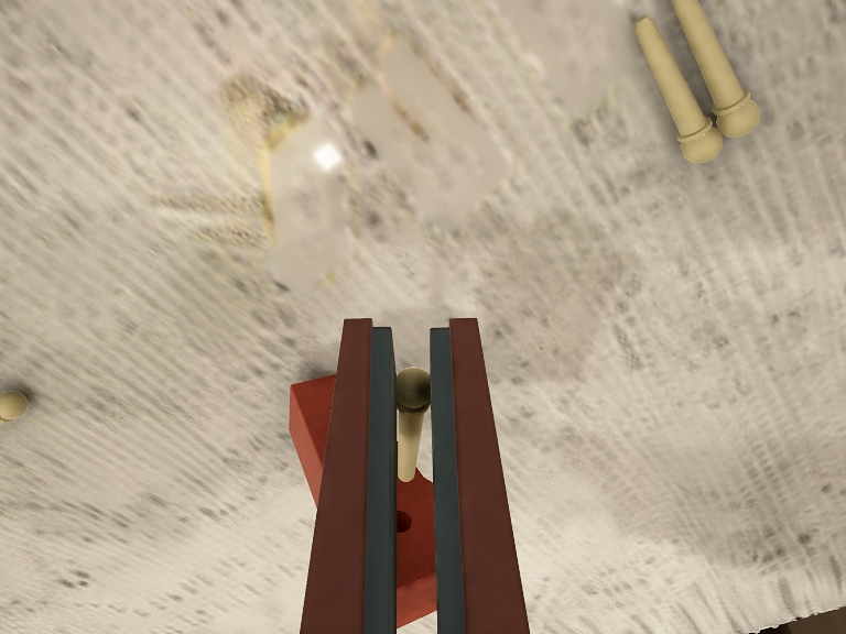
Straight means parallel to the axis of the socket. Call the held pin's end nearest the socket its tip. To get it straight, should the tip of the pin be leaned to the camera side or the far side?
Lean it 4.4° to the camera side.
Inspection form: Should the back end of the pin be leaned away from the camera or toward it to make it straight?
The back end should be leaned 4.4° away from the camera.
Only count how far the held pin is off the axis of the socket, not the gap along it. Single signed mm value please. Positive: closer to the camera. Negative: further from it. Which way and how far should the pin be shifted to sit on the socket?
6
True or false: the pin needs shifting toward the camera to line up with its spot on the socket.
True
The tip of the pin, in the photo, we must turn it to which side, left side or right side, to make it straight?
left
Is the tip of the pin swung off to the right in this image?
Yes.
